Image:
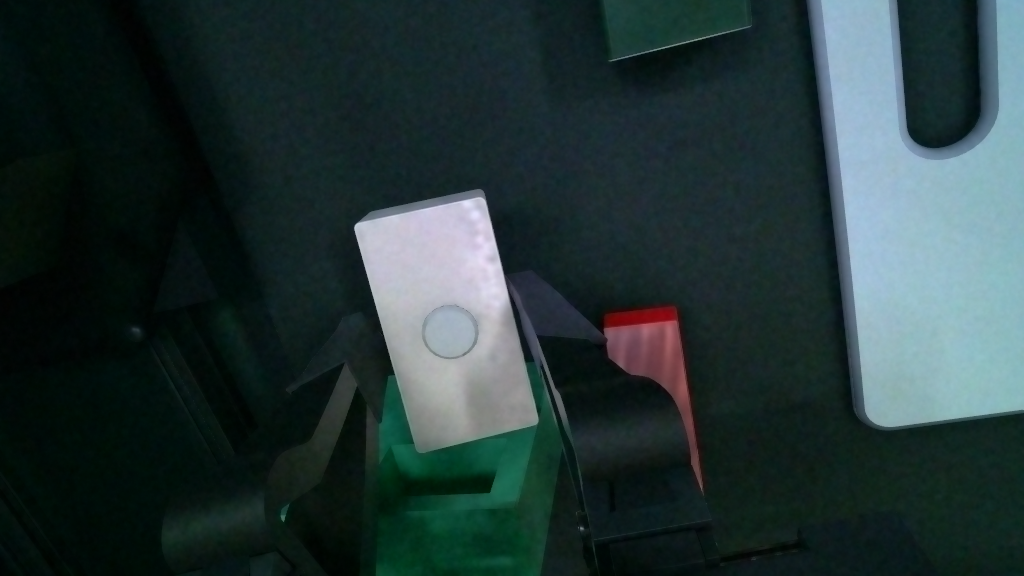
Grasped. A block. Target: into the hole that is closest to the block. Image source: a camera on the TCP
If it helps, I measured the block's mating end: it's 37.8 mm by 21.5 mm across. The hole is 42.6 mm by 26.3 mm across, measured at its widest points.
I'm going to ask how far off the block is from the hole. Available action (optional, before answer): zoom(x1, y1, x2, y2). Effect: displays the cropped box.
zoom(260, 76, 760, 576)
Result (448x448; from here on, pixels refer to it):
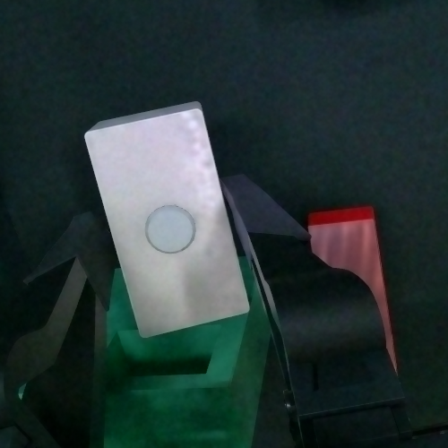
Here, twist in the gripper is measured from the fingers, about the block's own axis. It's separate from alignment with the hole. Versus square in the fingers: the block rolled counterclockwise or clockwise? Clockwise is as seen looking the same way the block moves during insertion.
Counterclockwise
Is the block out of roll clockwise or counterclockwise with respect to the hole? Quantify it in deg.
16 deg counterclockwise
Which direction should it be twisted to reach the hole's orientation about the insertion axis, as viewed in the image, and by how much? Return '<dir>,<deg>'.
clockwise,16
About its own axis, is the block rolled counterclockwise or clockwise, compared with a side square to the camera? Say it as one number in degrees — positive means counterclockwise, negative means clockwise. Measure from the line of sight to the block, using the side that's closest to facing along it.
-6
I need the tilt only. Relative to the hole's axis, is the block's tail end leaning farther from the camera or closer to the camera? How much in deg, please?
4 deg farther
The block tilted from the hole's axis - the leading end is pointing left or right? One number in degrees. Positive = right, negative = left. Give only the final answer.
-2
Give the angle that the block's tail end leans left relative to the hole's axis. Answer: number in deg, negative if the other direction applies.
-2
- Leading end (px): (194, 311)
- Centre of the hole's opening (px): (157, 350)
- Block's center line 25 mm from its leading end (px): (179, 247)
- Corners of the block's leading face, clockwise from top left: (145, 308), (243, 287), (249, 316), (140, 339)
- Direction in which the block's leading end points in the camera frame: [0.20, 0.94, 0.27]
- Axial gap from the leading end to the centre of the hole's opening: 11 mm
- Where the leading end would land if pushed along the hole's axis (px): (201, 338)
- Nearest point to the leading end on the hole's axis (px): (149, 324)
